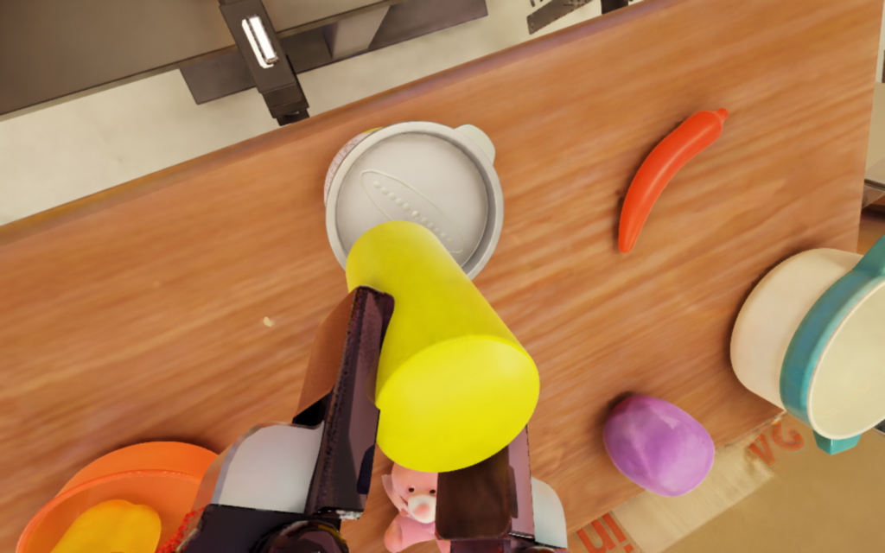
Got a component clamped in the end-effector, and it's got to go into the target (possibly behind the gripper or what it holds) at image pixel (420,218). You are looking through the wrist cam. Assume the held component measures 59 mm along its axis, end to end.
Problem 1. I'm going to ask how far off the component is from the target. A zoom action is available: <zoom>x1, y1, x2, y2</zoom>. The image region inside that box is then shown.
<zoom>120, 20, 550, 450</zoom>
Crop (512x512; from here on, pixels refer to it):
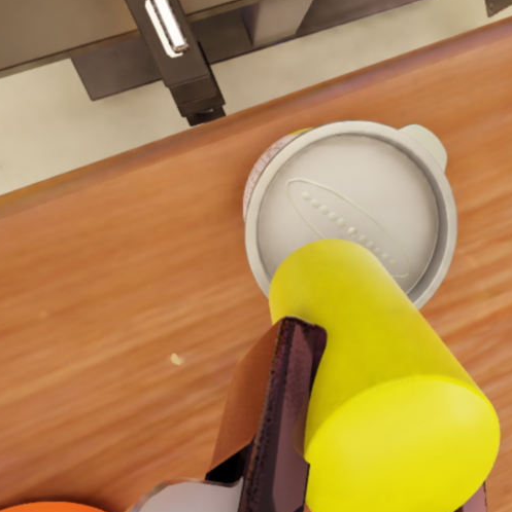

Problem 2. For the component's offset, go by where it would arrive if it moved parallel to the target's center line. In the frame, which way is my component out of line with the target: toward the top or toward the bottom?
bottom

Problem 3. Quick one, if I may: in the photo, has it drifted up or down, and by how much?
Down, 8.8 mm

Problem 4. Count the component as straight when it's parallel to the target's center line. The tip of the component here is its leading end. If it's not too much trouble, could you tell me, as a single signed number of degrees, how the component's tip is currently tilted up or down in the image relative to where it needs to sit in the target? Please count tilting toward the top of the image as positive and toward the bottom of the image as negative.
+7°

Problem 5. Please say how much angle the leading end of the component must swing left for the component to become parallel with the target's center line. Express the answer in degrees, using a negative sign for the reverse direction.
1

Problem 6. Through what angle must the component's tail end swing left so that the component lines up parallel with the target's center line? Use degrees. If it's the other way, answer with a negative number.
-1

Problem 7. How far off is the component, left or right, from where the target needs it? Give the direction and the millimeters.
14.3 mm left

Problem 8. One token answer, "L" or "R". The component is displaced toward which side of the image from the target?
L
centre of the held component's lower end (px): [330, 295]
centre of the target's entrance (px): [358, 236]
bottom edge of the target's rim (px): [359, 327]
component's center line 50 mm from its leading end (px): [386, 424]
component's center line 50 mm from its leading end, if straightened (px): [391, 391]
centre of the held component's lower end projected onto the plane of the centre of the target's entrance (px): [312, 268]
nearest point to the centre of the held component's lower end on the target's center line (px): [385, 257]
